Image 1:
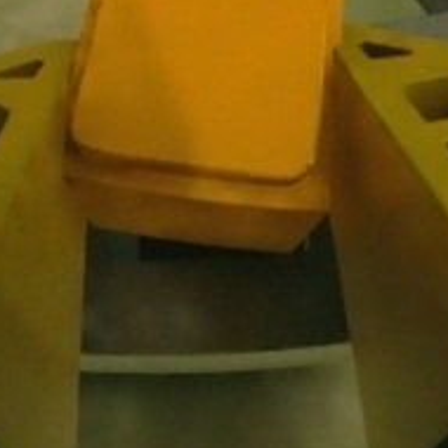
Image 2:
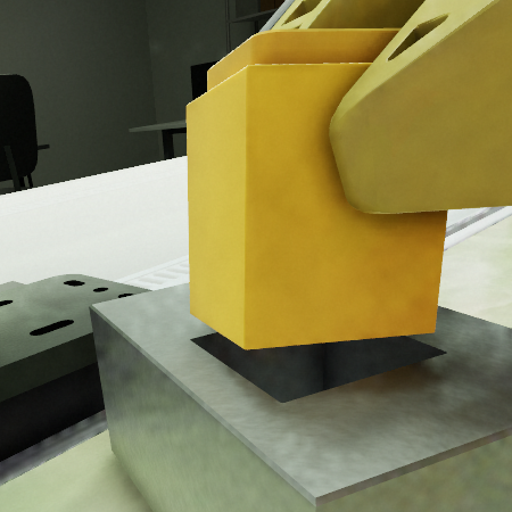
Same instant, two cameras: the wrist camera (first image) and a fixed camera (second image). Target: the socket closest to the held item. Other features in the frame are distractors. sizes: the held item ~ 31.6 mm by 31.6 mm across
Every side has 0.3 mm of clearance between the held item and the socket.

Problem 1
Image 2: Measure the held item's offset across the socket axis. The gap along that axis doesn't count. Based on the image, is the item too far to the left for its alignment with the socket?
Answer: Yes

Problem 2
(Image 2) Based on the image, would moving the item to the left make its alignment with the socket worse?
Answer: Yes

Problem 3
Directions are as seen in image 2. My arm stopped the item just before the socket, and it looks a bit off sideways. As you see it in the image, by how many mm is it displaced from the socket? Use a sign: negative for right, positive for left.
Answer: +1.6 mm

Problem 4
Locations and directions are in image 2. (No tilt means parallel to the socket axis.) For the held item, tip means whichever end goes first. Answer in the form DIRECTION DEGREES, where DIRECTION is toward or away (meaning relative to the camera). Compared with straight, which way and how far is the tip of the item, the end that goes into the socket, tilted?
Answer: toward 9

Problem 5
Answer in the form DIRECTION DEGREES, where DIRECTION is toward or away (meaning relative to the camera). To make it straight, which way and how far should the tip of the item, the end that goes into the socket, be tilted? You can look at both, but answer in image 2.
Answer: away 9

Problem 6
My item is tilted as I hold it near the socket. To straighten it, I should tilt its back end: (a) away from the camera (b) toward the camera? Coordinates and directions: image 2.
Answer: b

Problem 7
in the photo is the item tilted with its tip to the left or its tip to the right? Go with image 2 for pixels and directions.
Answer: left

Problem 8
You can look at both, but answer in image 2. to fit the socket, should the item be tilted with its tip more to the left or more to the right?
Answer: right
